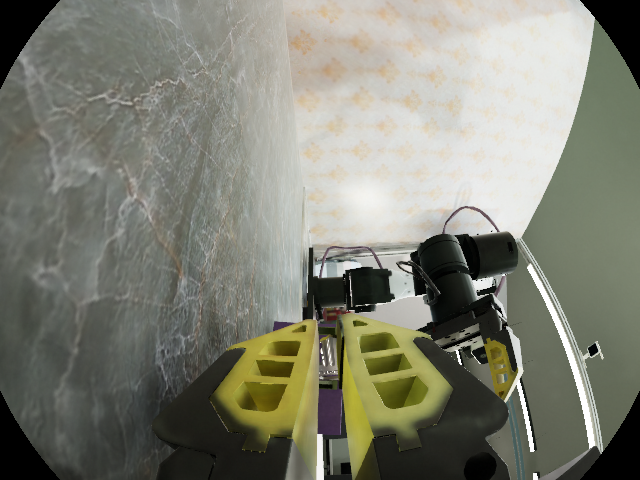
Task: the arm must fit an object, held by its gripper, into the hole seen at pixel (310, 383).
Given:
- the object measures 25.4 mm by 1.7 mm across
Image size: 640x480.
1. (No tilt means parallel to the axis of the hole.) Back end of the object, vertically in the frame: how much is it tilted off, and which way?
11°, up

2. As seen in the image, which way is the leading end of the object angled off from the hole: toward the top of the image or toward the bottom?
bottom

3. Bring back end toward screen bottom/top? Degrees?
Toward screen bottom, 11°

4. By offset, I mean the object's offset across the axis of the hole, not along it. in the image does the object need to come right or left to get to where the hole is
left

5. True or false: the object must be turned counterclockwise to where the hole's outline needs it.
False

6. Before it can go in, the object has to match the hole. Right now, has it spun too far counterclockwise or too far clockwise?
counterclockwise

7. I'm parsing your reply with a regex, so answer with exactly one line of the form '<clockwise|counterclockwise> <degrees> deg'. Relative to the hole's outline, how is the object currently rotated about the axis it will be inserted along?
counterclockwise 6 deg
